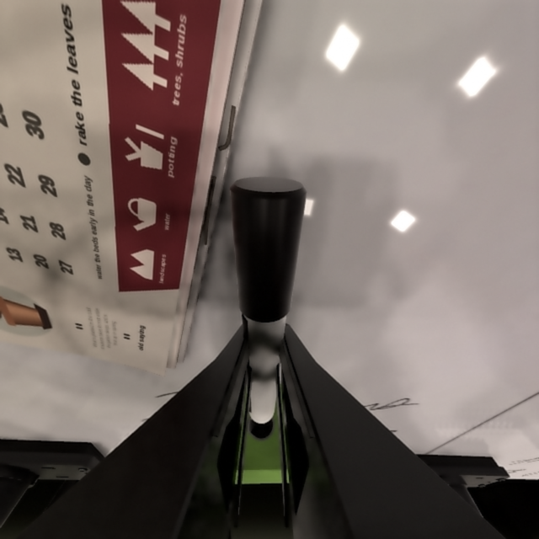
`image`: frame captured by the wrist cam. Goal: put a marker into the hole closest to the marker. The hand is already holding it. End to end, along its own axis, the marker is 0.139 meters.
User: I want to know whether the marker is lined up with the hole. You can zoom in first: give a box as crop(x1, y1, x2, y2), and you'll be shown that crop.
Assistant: crop(170, 340, 320, 490)
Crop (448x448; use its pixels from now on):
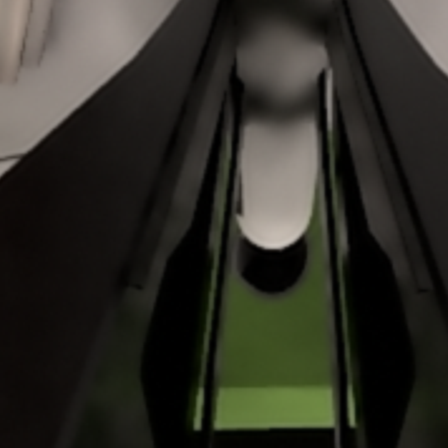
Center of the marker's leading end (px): (273, 205)
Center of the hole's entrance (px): (271, 250)
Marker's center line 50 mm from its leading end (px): (277, 85)
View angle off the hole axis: 18.6°
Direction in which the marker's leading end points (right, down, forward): [-0.04, 0.82, 0.58]
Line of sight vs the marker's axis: 19.6°
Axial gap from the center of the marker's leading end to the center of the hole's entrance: 3.17 cm
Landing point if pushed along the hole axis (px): (271, 262)

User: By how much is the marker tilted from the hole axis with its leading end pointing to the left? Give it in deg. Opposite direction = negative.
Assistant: -0.3

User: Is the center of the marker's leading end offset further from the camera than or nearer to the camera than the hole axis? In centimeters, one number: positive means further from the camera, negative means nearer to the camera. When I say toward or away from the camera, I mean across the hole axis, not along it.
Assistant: -0.24

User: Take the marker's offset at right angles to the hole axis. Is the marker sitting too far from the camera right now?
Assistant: No

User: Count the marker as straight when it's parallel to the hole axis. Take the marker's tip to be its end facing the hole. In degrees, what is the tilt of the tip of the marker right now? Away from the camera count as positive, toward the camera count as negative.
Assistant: +1.9°

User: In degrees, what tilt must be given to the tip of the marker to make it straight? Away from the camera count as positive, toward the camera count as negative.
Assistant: -1.9°
